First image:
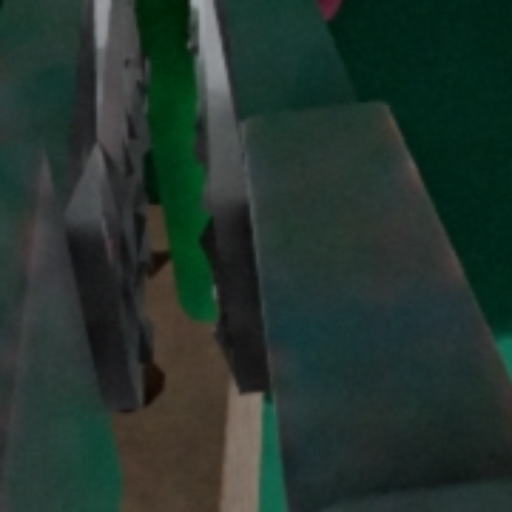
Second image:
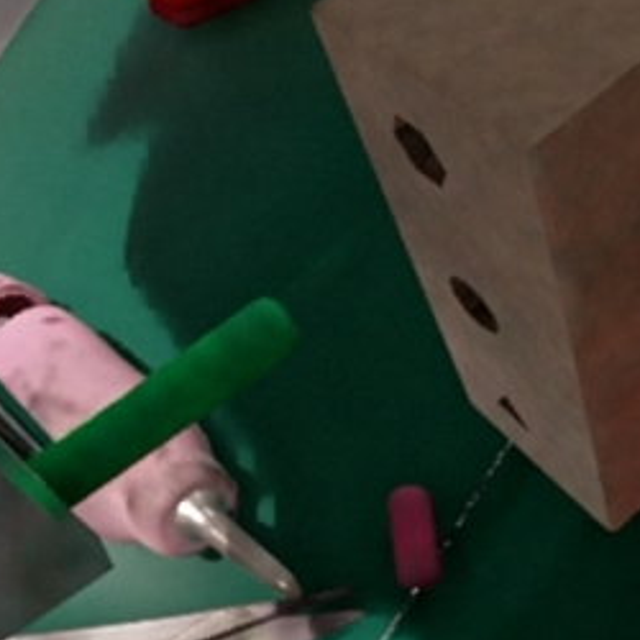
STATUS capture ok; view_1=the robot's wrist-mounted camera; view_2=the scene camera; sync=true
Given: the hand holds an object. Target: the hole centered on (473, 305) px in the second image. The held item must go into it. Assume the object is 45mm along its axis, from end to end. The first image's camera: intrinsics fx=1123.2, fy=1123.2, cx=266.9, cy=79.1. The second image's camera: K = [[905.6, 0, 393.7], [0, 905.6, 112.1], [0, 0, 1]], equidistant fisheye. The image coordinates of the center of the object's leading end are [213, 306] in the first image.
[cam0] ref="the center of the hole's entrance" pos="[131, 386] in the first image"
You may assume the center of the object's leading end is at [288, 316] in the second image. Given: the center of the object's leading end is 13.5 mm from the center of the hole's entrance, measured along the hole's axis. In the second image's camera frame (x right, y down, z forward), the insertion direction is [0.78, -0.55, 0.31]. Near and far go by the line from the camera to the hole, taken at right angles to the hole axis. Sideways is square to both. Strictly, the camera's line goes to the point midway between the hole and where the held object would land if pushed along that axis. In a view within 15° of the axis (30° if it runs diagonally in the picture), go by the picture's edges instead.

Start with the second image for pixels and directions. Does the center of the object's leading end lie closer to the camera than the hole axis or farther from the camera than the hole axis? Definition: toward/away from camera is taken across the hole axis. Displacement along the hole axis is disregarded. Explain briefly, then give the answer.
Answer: The second image: leading end at [288, 316], hole at [473, 305]
The first image: leading end at [213, 306], hole at [131, 386]
Let g be the gap along the axis, d the offset away from the second image's camera, and s the offset downward in the second image
s ≈ -9.6 mm
In the second image it looks 14.1 mm out along the axis: 0.97 g + 0.25 d + 0.01 s = 14.1
In the first image it looks 9.2 mm across the axis (right is positive): 0.82 d - 0.58 s = 9.2
Solving: g = 13.5 mm, d = 4.4 mm
Final answer: Farther

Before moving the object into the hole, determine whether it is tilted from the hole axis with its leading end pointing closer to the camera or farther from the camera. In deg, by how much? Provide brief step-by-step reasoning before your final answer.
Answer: Leading end at [288, 316]
20 mm back along its center line: [113, 440]
If it were straight, that would be at [115, 441]
The difference has a component of 0.8 px closer to the camera
At about 1.73 px/mm, that's 0.8 / 1.73 = 0.5 mm
Its rear end leans asin(0.5 / 20) = 1° that way, so its leading end points farther from the camera
Final answer: 1° farther
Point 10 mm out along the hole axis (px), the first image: [118, 318]
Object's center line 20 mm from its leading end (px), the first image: [188, 144]
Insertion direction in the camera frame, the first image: [0.07, 0.84, 0.53]
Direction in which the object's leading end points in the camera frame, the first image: [0.08, 0.83, 0.55]
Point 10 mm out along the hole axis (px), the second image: [387, 373]
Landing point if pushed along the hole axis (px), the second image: [401, 232]
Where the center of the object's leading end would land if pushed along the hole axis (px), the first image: [226, 401]

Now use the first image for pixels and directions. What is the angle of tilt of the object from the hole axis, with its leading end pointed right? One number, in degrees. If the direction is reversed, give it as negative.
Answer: 1
